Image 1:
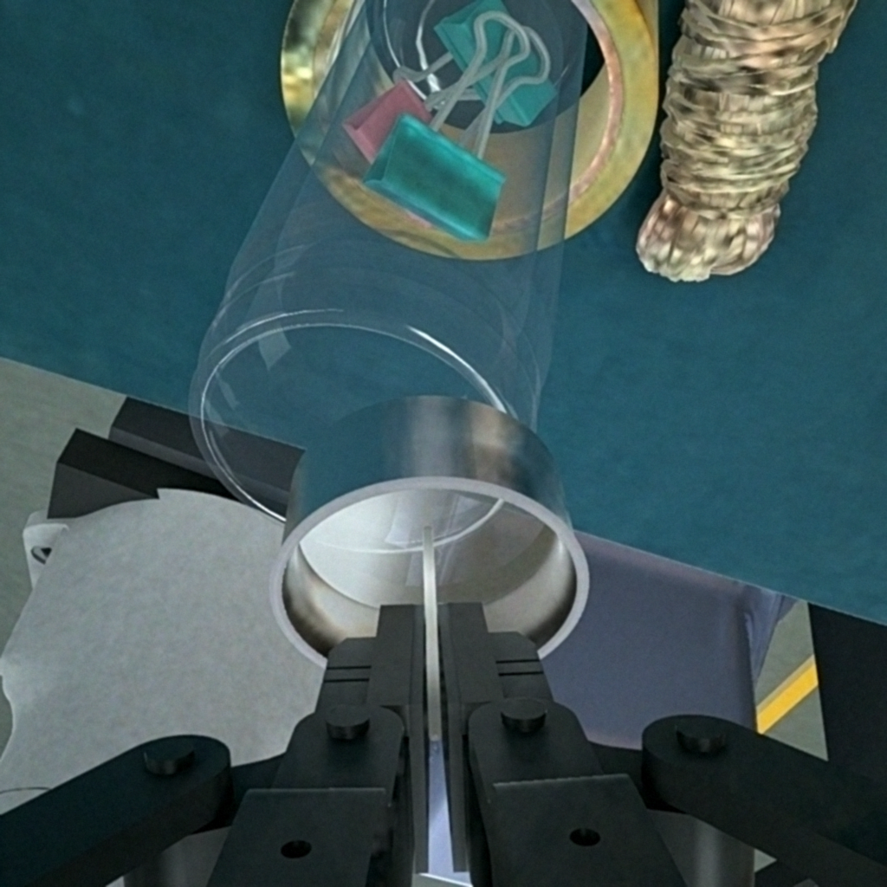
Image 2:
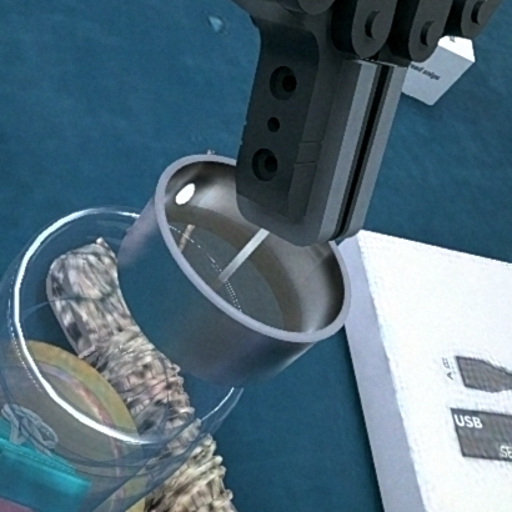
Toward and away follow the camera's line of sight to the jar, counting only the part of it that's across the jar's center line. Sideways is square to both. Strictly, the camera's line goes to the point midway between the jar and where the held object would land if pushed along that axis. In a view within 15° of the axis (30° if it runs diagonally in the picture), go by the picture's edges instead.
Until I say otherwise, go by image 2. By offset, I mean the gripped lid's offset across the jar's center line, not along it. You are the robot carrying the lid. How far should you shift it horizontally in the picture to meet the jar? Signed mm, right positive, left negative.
-9.8 mm
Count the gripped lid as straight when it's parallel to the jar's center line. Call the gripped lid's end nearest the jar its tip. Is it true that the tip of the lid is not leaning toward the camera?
No
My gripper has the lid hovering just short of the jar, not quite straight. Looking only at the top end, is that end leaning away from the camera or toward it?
Away from the camera.
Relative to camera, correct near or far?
Near
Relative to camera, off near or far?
Far
